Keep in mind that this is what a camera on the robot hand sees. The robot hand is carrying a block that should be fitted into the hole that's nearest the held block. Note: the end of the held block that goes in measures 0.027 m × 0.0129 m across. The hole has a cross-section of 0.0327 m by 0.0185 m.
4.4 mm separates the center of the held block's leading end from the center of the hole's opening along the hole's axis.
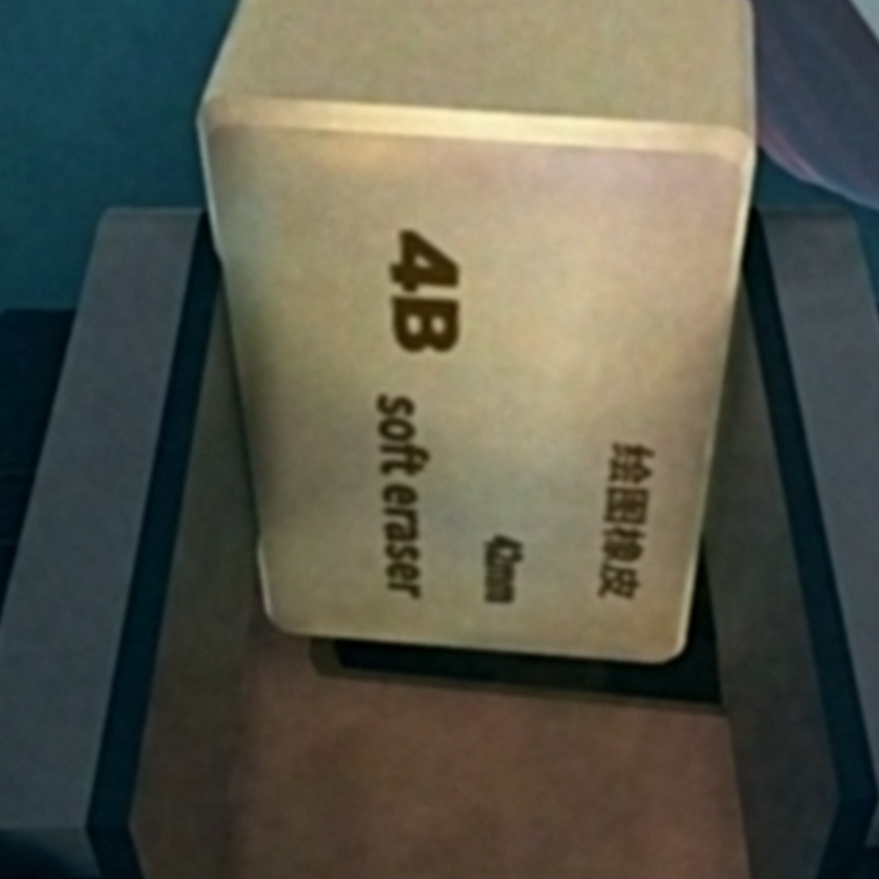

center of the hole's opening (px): [572, 579]
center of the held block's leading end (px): [486, 577]
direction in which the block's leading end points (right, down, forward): [-0.04, 0.73, 0.68]
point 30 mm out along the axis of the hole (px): [677, 274]
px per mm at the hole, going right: 14.0
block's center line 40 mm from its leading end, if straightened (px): [621, 105]
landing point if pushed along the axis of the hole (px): [474, 616]

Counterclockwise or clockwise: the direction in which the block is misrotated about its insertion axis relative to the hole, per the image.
clockwise

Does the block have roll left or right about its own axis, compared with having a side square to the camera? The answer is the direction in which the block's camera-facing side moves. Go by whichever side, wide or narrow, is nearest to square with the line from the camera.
left

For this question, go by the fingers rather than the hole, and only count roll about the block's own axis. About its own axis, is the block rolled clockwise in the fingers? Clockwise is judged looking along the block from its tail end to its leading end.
yes

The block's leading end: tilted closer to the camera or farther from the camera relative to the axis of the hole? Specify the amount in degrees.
farther, 4 deg

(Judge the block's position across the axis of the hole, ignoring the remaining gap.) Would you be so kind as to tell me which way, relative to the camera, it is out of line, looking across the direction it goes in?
Toward the camera

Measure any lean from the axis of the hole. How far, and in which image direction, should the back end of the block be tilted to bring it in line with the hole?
10° to the right

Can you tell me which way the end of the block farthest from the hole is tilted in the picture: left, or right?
Left
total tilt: 11 deg
